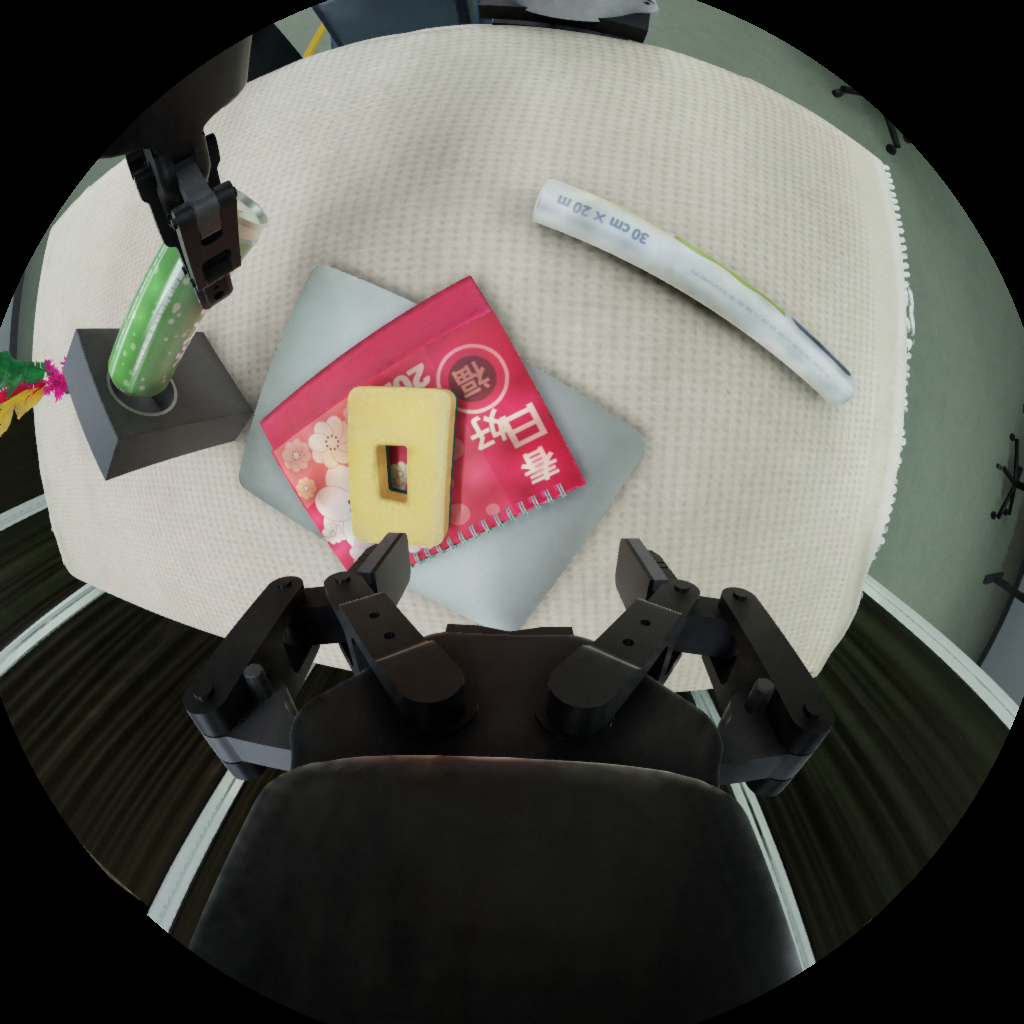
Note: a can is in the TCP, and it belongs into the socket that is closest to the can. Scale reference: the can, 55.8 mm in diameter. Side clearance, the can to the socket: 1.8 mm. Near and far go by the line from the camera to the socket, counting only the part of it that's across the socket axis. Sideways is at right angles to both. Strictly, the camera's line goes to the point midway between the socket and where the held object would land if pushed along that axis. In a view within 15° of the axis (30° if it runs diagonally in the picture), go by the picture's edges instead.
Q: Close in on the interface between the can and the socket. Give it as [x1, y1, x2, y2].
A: [60, 150, 370, 460]
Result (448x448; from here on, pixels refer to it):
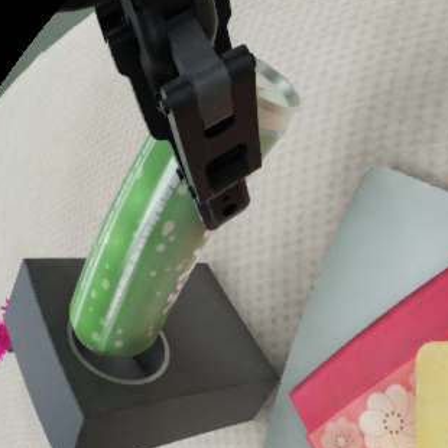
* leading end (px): (111, 326)
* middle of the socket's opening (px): (119, 339)
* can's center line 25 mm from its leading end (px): (127, 288)
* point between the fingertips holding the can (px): (201, 169)
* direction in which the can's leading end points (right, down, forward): [-0.79, 0.53, 0.29]
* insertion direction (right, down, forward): [-0.79, 0.58, 0.22]
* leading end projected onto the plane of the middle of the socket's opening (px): (109, 329)
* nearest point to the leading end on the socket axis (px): (121, 335)
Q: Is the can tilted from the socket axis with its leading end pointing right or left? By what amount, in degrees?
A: 2° right
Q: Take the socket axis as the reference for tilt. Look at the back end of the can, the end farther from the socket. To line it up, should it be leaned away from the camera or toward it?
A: Away
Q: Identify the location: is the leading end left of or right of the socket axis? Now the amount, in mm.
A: 8 mm left
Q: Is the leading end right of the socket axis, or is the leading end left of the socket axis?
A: left
